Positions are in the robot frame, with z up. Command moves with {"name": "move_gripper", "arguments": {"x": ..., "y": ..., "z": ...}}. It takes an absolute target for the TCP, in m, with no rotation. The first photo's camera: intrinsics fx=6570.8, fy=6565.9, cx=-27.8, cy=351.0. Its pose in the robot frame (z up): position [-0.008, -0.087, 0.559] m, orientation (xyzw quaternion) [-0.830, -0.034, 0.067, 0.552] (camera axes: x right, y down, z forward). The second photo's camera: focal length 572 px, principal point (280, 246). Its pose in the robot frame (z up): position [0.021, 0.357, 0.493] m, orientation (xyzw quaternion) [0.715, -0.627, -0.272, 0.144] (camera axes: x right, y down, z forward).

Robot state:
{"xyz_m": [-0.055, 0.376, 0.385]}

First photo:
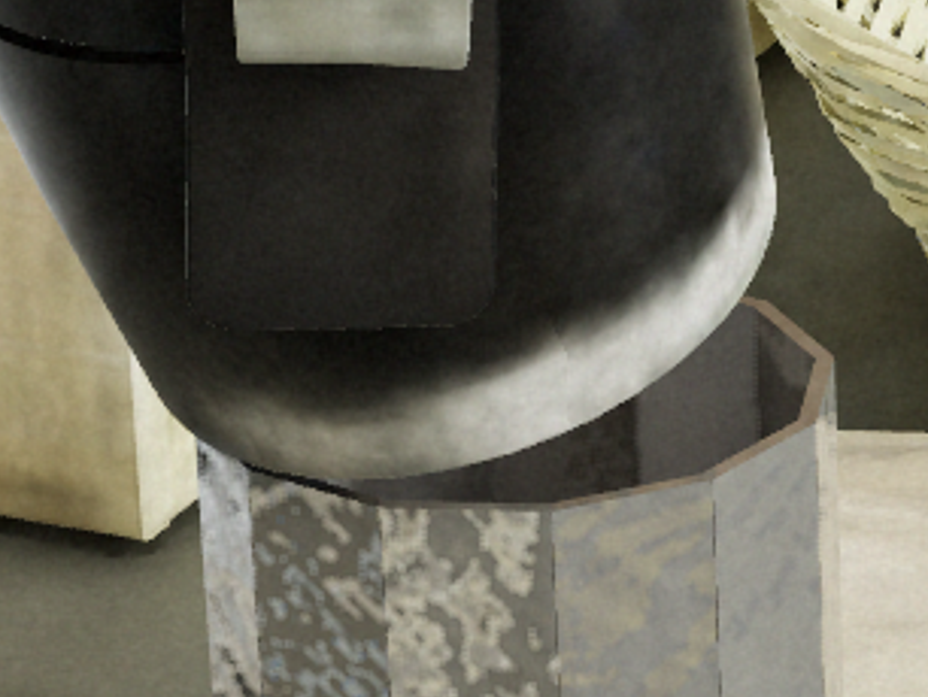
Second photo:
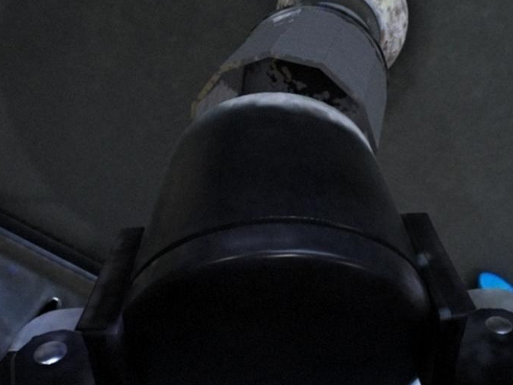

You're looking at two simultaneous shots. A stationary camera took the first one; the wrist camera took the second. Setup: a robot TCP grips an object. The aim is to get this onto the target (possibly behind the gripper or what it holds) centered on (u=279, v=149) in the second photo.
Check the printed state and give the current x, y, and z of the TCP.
[-0.055, 0.376, 0.385]
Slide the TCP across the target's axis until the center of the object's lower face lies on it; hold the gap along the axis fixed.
{"name": "move_gripper", "arguments": {"x": -0.051, "y": 0.376, "z": 0.385}}
